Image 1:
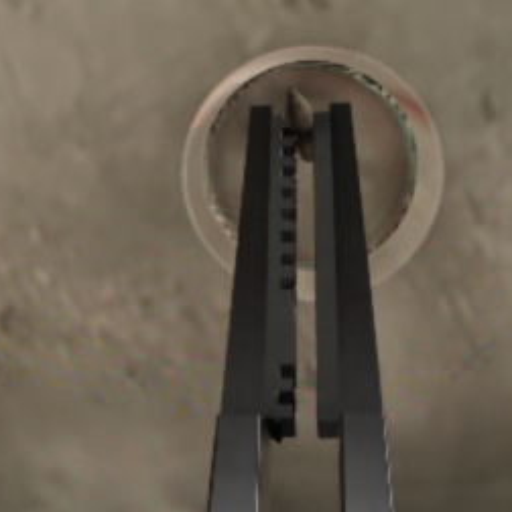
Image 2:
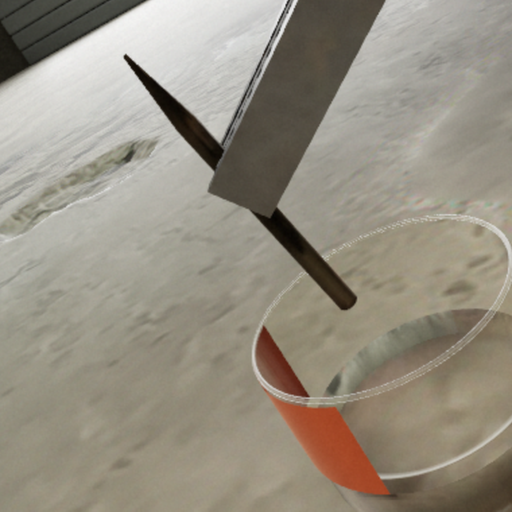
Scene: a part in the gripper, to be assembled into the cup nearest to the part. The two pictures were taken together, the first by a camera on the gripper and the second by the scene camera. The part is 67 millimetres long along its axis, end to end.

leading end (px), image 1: [310, 153]
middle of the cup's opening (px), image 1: [313, 174]
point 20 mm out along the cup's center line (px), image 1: [315, 181]
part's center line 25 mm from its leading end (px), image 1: [304, 135]
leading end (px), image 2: [349, 303]
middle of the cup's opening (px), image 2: [373, 297]
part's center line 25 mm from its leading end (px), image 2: [274, 221]
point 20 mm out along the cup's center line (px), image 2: [331, 220]
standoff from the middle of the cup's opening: 1.4 mm
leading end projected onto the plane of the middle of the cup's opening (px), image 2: [352, 308]
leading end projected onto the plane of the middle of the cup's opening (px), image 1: [309, 152]
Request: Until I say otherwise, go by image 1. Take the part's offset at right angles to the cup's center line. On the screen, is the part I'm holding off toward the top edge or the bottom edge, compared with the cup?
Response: top
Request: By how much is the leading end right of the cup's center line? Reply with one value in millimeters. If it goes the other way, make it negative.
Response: -0.8
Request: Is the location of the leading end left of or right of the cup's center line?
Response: left
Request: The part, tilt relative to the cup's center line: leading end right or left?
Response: right
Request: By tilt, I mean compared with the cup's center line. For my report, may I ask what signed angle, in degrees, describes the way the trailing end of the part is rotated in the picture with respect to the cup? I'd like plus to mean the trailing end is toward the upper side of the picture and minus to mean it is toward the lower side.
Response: +10.4°
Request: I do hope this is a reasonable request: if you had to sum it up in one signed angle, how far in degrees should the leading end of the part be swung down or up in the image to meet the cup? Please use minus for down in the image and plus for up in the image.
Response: +10.4°
